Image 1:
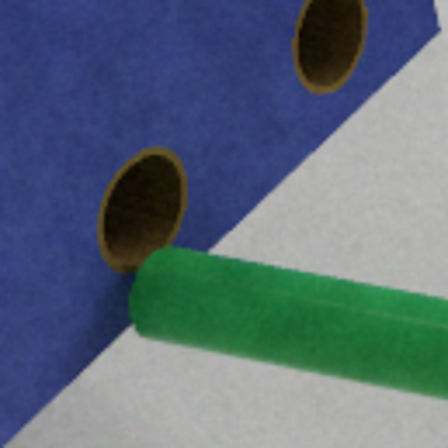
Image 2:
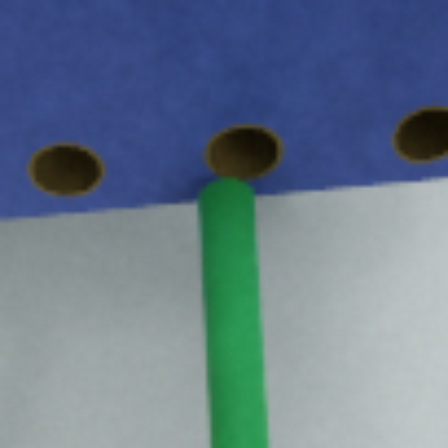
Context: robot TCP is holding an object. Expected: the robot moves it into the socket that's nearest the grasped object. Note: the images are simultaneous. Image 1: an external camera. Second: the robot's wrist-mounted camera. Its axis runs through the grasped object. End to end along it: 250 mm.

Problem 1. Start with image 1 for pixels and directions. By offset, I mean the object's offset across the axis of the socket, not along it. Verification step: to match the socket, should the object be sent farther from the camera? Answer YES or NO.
NO

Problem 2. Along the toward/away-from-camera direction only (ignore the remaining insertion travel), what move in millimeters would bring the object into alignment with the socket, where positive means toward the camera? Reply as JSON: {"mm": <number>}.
{"mm": 2.2}

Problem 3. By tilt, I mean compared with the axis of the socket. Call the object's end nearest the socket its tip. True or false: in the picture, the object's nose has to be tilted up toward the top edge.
True

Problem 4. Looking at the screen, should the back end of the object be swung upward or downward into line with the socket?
downward
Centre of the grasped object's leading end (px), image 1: (161, 293)
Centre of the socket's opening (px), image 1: (142, 210)
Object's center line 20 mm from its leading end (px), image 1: (357, 334)
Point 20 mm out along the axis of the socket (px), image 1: (336, 260)
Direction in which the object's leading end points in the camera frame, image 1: [-0.69, -0.14, 0.71]
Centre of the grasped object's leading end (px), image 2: (225, 199)
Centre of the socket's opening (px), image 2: (243, 153)
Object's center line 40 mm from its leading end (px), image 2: (233, 417)
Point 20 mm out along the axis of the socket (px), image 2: (244, 264)
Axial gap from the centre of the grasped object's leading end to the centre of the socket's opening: 0.25 cm
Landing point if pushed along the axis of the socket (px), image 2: (225, 186)
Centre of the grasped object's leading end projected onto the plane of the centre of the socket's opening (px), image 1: (138, 287)

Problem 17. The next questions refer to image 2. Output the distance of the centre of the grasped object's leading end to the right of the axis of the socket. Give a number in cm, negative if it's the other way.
-0.27
